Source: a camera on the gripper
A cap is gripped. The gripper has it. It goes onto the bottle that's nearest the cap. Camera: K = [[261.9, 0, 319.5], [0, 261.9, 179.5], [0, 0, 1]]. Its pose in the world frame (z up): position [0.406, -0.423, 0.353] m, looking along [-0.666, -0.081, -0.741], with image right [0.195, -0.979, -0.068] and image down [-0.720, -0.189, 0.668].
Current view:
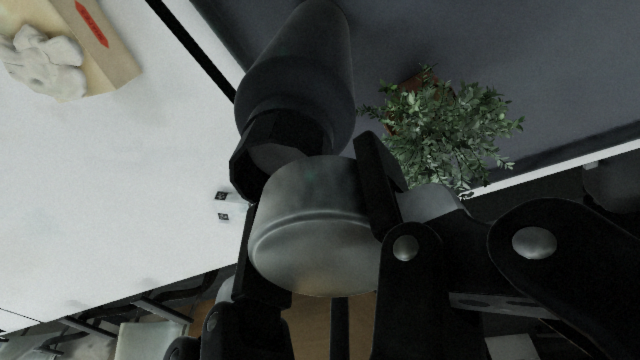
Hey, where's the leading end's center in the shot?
(327, 207)

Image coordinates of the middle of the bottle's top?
(278, 181)

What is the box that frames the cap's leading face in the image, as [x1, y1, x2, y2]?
[262, 154, 395, 244]

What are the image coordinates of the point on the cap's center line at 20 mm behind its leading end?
(326, 254)

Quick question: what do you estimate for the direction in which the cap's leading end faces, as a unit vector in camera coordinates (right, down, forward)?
[0.05, -0.68, 0.73]

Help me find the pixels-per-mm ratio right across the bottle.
2.3

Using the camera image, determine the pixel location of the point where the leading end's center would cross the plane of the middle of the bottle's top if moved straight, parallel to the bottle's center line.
(329, 178)

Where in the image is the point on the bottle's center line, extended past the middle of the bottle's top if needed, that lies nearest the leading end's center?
(270, 209)

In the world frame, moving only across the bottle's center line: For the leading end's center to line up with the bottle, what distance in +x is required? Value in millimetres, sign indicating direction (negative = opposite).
-7

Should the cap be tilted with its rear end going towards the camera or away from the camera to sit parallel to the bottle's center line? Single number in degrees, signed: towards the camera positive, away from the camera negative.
1

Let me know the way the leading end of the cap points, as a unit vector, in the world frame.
[0.01, 0.02, -1.00]

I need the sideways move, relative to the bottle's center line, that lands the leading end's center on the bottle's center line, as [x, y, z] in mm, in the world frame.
[-7.3, 21.3, 0.0]

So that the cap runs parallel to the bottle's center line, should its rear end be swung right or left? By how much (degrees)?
Left, 1°

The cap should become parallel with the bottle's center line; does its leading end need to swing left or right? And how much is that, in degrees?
Right, 1°

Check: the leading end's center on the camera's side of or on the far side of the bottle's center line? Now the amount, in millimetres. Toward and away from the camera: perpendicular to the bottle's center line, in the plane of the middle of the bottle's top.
Camera's side, 7 mm

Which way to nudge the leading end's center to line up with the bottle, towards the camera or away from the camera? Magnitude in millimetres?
Away, 7 mm

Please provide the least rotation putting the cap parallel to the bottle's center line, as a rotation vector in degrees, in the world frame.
[-1, 0, 0]
